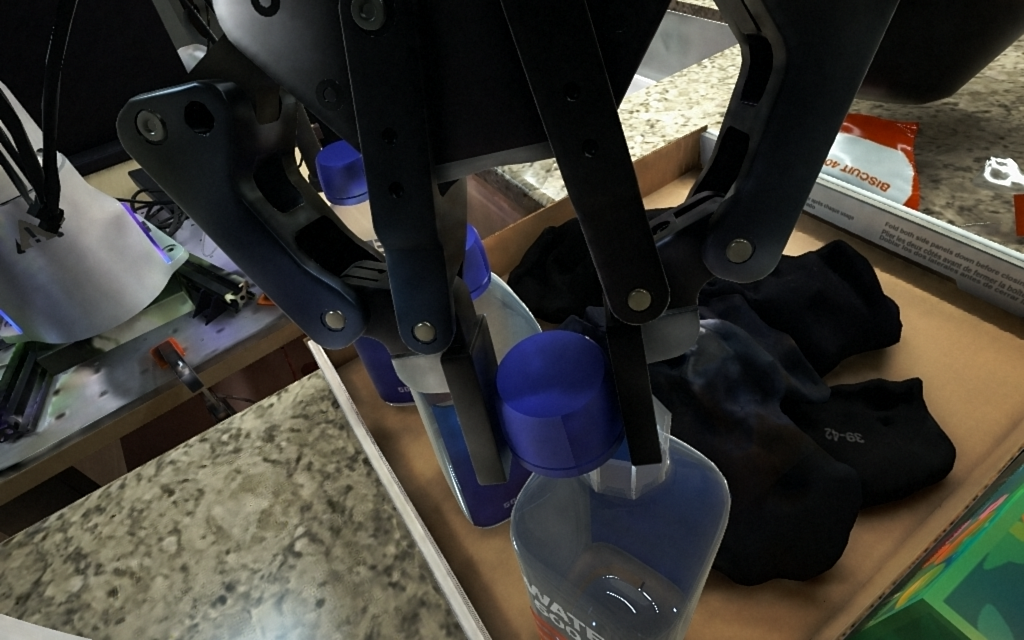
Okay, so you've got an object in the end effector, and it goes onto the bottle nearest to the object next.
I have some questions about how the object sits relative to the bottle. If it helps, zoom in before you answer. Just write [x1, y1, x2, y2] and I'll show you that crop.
[360, 220, 720, 580]
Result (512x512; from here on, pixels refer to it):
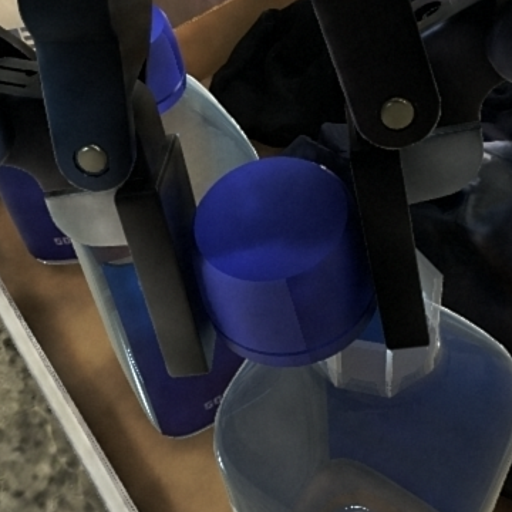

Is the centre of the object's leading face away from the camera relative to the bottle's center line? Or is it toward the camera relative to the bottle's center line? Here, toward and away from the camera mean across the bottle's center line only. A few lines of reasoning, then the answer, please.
Leading end at (292, 288), bottle at (371, 288)
Gap along the axis ≈ 4.5 mm
Pushed straight on, it lands at (293, 301)
Its miss has a component of 11.3 px toward the camera
Scale that way ≈ 4.69 px/mm
Offset = 11.3 / 4.69 = 2.4 mm
=> Toward

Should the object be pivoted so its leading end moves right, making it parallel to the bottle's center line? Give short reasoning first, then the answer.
Leading end at (292, 288)
20 mm back along its center line: (270, 221)
If it were straight, that would be at (283, 220)
The difference has a component of 12.4 px left
At about 6.19 px/mm, that's 12.4 / 6.19 = 2.0 mm
Its back end leans asin(2.0 / 20) = 6° that way, so its leading end points right
=> No

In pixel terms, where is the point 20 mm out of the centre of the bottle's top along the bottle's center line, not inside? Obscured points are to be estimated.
(372, 221)

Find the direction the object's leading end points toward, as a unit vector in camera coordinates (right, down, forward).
[0.24, 0.68, 0.69]

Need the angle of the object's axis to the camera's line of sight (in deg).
34 degrees

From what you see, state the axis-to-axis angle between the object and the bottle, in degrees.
6 degrees
